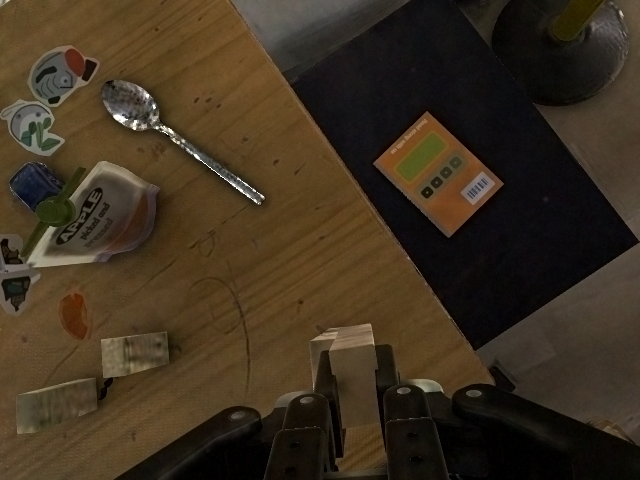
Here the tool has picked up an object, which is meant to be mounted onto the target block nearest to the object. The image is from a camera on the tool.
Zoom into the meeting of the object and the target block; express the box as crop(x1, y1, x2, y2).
crop(290, 270, 440, 420)
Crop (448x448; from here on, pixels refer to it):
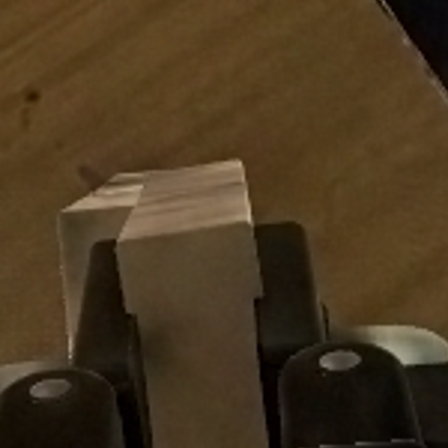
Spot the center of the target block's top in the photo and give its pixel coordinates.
(108, 285)
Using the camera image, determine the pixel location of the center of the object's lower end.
(207, 245)
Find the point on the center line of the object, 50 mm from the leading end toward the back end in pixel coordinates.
(206, 300)
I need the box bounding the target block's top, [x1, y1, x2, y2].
[54, 202, 164, 369]
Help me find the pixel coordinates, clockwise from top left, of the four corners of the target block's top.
(54, 212), (147, 202), (164, 361), (70, 369)
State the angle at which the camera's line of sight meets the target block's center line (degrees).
8°
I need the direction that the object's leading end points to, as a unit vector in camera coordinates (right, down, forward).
[0.08, 0.08, 0.99]
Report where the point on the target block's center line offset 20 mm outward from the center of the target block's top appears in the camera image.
(98, 302)
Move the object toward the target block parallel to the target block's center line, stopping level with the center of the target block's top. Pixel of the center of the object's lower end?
(208, 240)
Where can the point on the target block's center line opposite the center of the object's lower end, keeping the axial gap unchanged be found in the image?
(104, 292)
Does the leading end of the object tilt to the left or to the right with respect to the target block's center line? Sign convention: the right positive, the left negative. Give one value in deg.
-1
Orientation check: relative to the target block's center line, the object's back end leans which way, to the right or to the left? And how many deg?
Right, 1°
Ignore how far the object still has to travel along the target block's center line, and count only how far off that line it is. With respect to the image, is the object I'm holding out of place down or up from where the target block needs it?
up
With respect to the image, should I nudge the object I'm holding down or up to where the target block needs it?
down
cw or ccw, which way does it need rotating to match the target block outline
cw
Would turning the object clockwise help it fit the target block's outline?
Yes.
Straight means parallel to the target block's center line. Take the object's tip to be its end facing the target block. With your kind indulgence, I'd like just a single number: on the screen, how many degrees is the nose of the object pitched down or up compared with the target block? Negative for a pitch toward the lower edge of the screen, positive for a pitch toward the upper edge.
+2°
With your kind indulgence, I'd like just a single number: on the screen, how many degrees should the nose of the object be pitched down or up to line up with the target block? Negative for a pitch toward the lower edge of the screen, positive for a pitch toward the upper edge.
-2°
